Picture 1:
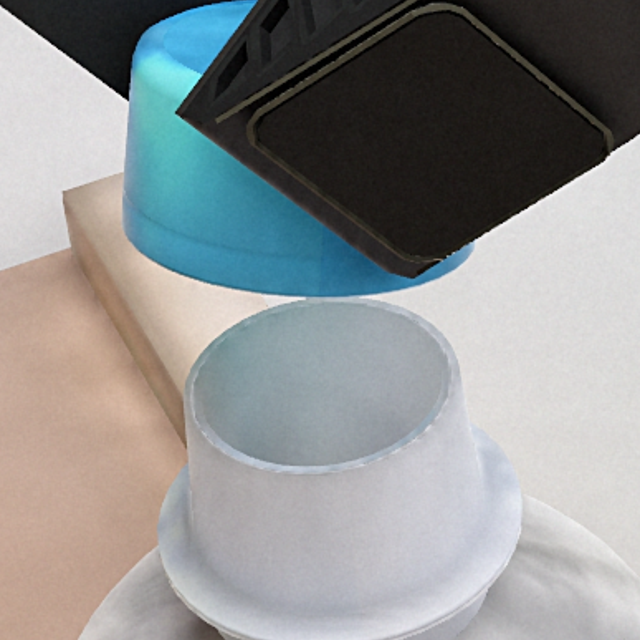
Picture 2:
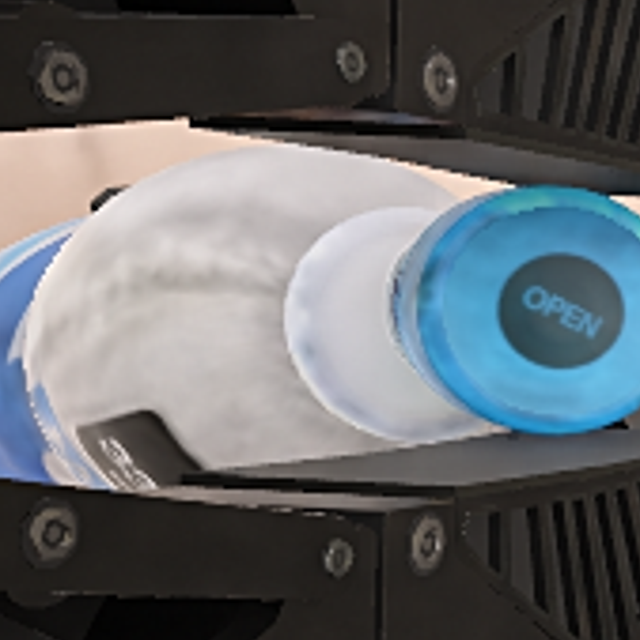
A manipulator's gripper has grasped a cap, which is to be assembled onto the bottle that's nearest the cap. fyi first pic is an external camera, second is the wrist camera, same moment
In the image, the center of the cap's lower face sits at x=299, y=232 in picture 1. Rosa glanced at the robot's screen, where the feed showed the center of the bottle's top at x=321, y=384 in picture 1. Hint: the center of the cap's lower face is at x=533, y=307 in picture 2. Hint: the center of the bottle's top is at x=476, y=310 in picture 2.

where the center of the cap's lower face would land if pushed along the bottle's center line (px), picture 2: x=471, y=323
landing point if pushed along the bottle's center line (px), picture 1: x=318, y=371
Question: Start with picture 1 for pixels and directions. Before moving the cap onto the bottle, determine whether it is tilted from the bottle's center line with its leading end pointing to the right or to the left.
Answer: left
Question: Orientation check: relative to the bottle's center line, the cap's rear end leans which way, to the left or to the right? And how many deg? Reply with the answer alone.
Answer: right, 11°
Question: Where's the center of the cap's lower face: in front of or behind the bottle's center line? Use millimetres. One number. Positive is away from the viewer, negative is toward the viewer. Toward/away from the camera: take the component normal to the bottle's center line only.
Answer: +2
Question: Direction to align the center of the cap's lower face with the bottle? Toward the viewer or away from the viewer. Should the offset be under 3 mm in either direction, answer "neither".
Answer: neither
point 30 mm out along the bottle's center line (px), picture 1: x=284, y=117
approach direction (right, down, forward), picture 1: [0.07, 0.79, 0.61]
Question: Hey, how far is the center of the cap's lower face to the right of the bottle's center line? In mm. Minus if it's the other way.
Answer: 0
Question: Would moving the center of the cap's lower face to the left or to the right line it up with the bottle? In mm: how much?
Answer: 0 mm
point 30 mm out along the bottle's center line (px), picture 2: x=599, y=279
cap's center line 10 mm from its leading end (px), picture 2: x=549, y=309
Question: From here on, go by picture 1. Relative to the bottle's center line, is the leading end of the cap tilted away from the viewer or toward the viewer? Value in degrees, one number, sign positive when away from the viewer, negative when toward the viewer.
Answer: -17
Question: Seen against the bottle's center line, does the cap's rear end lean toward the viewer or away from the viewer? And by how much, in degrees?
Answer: away, 17°
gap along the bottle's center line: 16 mm
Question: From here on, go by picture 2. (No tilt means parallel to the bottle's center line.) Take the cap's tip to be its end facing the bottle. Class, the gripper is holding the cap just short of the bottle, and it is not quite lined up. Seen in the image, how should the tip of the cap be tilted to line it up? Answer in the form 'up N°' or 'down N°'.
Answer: down 4°
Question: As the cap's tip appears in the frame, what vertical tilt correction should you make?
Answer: Tip tilted down
